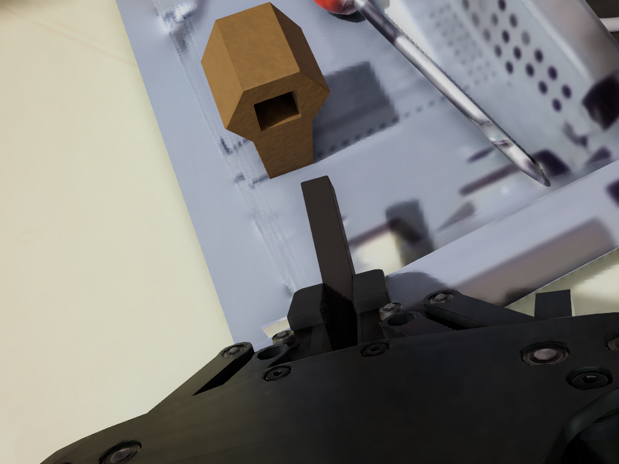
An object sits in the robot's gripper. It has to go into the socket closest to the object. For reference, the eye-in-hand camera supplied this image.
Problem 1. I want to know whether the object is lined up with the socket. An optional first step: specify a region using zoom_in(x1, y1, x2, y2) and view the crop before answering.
zoom_in(170, 30, 440, 300)
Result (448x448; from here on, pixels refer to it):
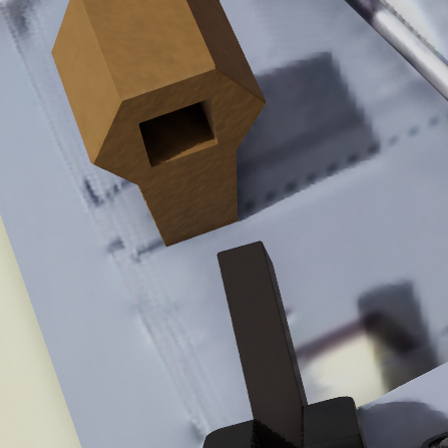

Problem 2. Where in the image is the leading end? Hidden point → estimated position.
(244, 257)

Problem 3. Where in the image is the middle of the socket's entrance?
(179, 134)

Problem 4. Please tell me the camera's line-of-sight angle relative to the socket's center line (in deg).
55

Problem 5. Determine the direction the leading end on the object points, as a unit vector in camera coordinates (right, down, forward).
[-0.19, -0.90, 0.39]

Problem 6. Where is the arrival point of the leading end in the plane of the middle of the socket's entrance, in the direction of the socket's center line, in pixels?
(188, 122)

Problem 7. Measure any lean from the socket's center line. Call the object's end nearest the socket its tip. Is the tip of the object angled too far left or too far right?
Too far right

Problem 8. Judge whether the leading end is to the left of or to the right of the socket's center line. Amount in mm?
2.3 mm right

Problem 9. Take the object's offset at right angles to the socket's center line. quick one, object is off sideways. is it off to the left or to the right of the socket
to the right

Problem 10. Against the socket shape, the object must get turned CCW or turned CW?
CW

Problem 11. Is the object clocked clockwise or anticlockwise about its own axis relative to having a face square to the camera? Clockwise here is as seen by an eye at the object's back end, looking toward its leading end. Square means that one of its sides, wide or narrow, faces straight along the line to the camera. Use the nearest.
anticlockwise

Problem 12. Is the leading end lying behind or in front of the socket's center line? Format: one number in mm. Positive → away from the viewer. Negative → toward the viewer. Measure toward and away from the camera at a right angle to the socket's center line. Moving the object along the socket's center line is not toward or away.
-2.2
